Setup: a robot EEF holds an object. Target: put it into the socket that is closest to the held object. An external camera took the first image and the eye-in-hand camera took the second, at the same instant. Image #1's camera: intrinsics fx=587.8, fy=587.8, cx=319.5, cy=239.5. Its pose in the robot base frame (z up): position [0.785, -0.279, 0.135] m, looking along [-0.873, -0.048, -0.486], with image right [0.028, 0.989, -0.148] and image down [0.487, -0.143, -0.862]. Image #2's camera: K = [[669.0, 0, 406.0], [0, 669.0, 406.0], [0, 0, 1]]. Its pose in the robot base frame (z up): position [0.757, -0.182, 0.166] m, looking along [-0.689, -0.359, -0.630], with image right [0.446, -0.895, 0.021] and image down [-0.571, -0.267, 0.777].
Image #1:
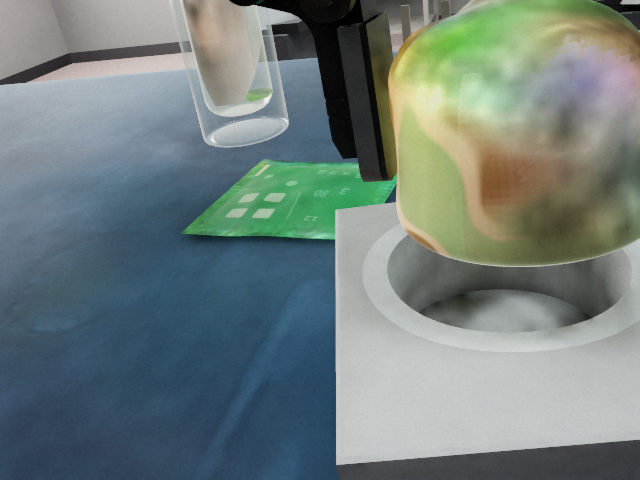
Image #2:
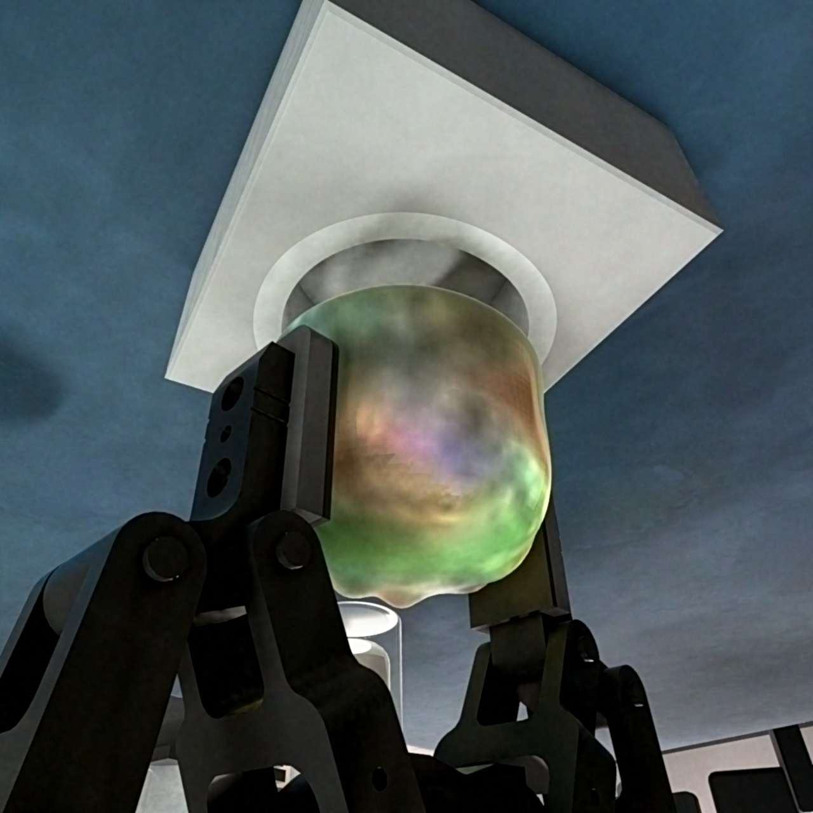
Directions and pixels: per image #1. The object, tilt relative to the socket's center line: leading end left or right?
right
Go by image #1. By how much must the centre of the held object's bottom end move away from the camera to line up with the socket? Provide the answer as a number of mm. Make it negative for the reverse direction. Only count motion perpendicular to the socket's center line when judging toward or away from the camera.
4
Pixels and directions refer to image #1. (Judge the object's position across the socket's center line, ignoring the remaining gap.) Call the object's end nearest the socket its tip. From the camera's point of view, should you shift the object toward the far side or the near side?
The far side
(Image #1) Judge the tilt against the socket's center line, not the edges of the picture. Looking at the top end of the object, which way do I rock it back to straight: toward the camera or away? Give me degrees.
Toward the camera, 3°
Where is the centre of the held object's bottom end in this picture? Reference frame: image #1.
(523, 210)
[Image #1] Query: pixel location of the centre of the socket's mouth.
(502, 261)
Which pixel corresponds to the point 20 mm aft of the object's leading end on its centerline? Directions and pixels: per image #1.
(520, 133)
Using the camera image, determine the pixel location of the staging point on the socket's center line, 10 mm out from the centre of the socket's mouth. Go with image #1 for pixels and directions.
(502, 229)
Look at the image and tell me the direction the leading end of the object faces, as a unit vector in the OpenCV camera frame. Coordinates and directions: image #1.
[0.18, 0.89, 0.43]
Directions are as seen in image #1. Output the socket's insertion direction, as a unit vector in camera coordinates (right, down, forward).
[0.15, 0.86, 0.49]
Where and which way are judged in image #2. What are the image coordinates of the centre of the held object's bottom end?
(402, 372)
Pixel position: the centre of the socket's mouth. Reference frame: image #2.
(405, 338)
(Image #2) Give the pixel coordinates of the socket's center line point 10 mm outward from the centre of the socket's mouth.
(406, 366)
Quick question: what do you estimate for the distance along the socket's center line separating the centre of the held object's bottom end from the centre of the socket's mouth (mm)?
18
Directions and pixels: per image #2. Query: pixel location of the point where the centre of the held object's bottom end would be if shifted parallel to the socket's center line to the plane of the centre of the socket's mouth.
(401, 320)
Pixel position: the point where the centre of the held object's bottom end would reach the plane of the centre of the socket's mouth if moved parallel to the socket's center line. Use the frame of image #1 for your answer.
(522, 269)
